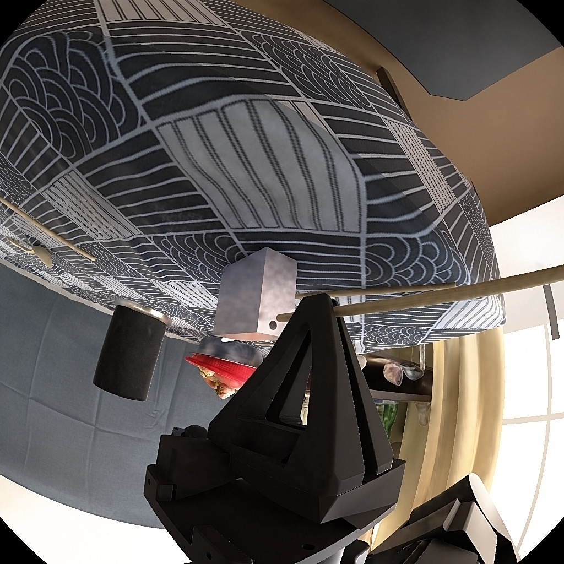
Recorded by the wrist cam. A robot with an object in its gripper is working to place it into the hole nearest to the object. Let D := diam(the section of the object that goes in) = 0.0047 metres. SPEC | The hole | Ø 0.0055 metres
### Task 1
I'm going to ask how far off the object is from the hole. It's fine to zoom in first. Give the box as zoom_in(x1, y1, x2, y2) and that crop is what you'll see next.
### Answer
zoom_in(230, 260, 330, 360)
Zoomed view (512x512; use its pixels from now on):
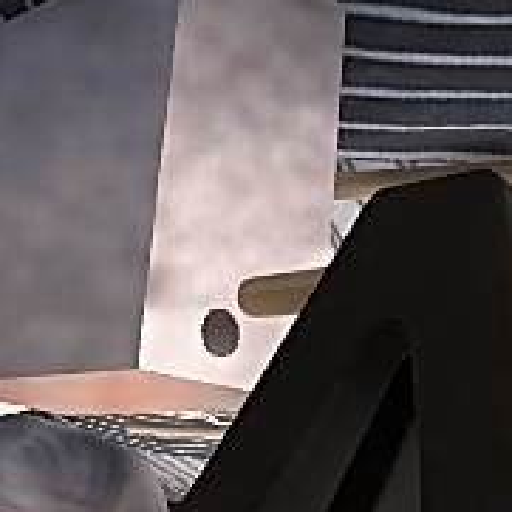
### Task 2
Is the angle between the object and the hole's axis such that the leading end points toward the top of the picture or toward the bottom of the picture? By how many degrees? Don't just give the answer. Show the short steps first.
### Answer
Leading end at (248, 297)
10 mm back along its center line: (316, 290)
If it were straight, that would be at (314, 288)
The difference has a component of 3.0 px toward the bottom of the picture
At about 10.12 px/mm, that's 3.0 / 10.12 = 0.3 mm
Its tail end leans asin(0.3 / 10) = 2° that way, so its leading end points toward the top of the picture
Answer: 2° up
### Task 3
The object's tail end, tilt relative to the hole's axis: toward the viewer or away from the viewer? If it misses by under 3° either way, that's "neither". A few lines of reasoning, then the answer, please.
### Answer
If it were straight, the object would be seen about 41° from end-on
It's seen about 42° from end-on
Its tail end leans 42 - 41 = 1° away from the viewer, so its leading end points toward the viewer
Answer: neither
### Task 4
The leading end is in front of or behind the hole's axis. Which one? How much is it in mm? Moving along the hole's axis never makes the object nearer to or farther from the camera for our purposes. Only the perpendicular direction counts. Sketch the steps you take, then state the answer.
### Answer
Leading end at (248, 297), hole at (220, 333)
Gap along the axis ≈ 7.7 mm
Pushed straight in, it lands at (202, 304)
Its miss has a component of 14.0 px toward the viewer
Scale that way ≈ 7.14 px/mm
Offset = 14.0 / 7.14 = 2.0 mm
Answer: 2.0 mm in front
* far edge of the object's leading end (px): (264, 296)
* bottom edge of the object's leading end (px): (251, 318)
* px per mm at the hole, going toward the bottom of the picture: 9.1
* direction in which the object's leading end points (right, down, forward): [-0.68, 0.17, 0.72]
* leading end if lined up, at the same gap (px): (267, 327)
